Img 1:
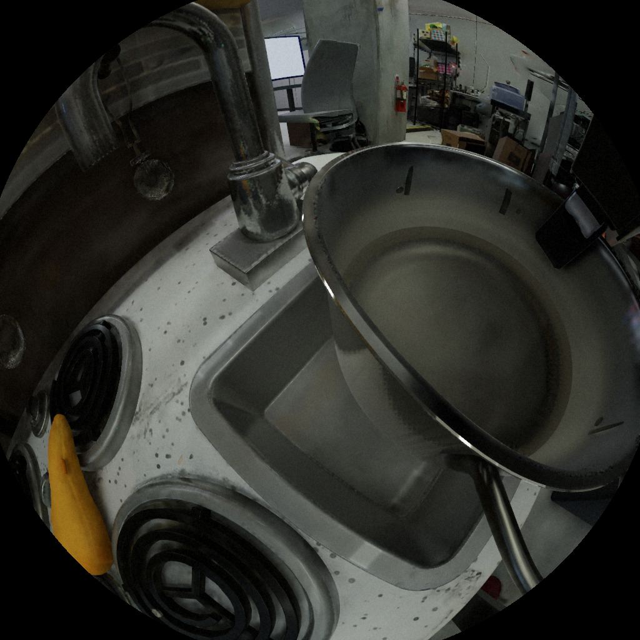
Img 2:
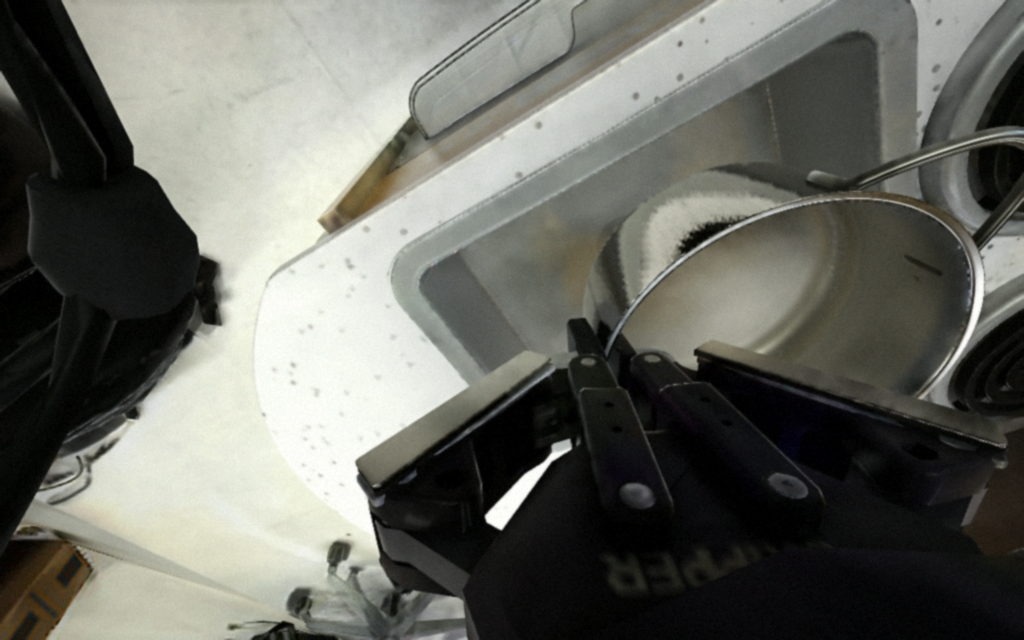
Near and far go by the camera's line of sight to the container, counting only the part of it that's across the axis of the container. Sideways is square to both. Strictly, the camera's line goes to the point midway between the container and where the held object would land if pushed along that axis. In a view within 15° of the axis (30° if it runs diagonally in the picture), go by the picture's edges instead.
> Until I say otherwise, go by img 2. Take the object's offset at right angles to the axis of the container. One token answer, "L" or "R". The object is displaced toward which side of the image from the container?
R

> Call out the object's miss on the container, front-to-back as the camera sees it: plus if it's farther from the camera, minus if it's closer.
-11 mm
